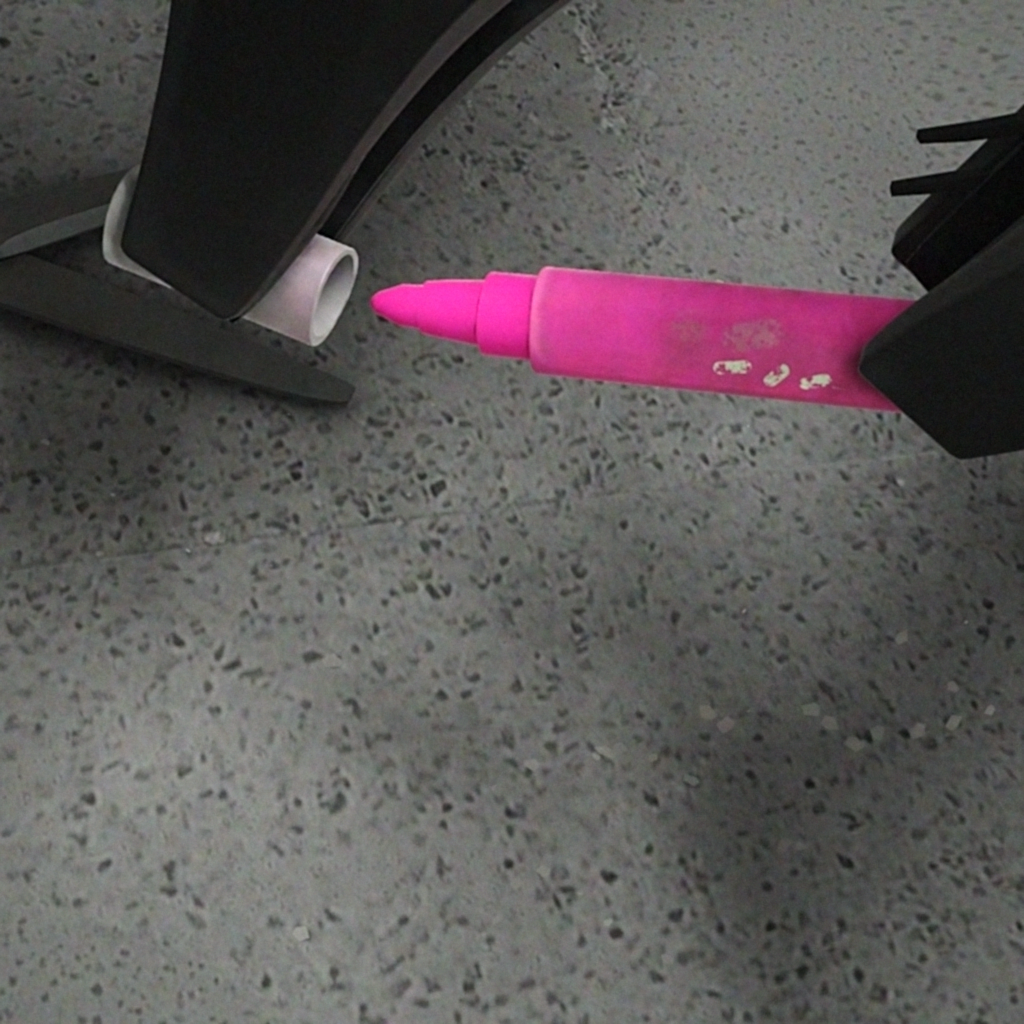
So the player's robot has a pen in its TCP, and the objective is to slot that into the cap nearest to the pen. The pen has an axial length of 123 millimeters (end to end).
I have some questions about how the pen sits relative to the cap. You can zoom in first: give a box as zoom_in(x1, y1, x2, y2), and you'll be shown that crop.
zoom_in(220, 210, 510, 500)
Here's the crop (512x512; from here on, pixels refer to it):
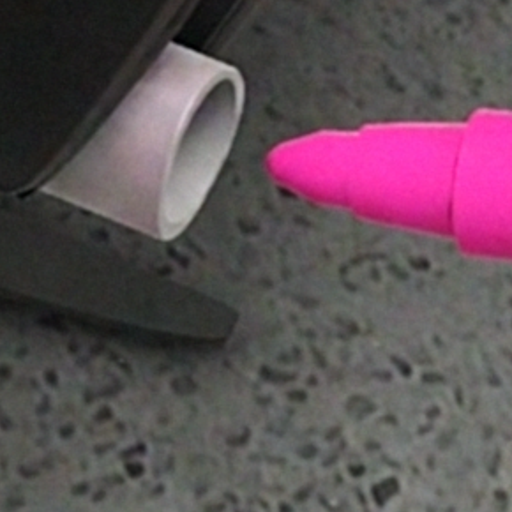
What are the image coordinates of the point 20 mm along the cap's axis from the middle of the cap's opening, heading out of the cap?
[423, 242]
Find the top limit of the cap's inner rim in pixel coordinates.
[230, 77]
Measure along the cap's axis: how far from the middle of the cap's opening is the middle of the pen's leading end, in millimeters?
6 mm
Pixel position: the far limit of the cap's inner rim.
[221, 158]
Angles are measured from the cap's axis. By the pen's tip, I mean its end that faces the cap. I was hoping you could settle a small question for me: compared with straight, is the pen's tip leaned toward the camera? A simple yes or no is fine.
No
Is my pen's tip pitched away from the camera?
Yes.
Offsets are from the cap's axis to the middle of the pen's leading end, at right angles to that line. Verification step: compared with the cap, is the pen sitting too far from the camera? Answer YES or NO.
NO
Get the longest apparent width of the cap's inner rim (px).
155 px
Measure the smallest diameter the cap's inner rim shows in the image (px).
45 px
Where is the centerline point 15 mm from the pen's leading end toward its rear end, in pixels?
[447, 180]
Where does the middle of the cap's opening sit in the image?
[200, 150]
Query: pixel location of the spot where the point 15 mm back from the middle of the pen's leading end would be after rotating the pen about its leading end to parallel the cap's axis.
[435, 231]
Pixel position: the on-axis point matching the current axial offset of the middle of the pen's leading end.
[268, 178]
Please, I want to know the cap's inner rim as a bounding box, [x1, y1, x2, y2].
[164, 78, 236, 222]
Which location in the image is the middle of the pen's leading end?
[267, 162]
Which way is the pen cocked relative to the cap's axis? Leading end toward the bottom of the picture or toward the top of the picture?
down
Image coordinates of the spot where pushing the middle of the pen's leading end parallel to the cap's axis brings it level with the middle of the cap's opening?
[199, 134]
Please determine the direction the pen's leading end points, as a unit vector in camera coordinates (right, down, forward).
[-0.96, -0.11, 0.25]
